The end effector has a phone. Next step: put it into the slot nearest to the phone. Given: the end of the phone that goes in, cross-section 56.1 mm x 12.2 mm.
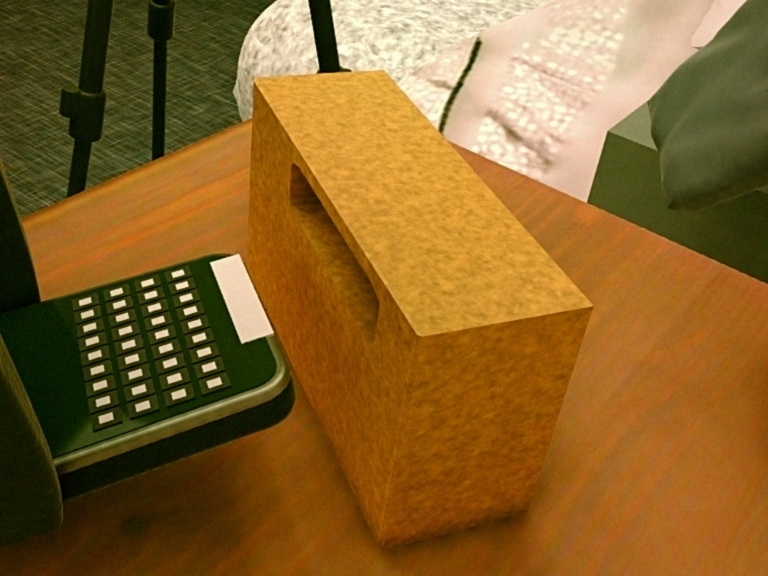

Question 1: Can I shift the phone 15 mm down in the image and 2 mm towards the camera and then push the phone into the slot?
No. That move goes the wrong way. Swing the phone's tail end 10° up in the image and 9° towards the camera, pivoting on its leading end. Twist it 5° clockwise, as seen from its tail end. Move the phone 15 mm up in the image and 2 mm towards the camera. Then push it straight in.
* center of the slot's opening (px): (329, 246)
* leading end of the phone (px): (269, 321)
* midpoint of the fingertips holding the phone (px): (31, 419)
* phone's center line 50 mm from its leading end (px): (46, 397)
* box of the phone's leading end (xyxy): [241, 254, 301, 393]
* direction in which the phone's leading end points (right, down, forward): [0.92, -0.32, 0.21]
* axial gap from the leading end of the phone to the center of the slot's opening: 16 mm
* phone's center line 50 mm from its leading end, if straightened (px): (34, 359)
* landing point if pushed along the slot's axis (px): (336, 310)
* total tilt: 14°
